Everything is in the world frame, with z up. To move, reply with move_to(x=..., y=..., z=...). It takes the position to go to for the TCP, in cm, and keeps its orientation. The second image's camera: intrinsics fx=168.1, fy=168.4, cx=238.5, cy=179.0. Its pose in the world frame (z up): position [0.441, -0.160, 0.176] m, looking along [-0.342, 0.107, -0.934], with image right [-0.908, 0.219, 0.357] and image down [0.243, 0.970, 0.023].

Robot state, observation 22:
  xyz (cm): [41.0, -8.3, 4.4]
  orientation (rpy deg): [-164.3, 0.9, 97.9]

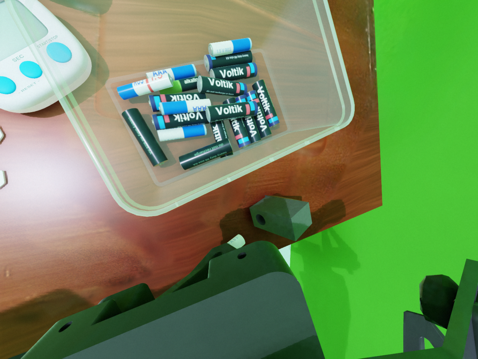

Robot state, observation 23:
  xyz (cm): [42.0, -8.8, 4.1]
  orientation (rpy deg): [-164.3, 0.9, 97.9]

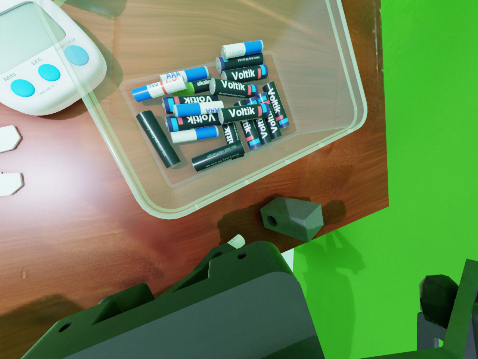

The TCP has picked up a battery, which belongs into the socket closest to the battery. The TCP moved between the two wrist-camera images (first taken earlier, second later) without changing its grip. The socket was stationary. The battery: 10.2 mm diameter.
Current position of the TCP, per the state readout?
[42.0, -8.8, 4.1]

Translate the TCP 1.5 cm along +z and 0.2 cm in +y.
move_to(x=42.0, y=-8.6, z=5.6)
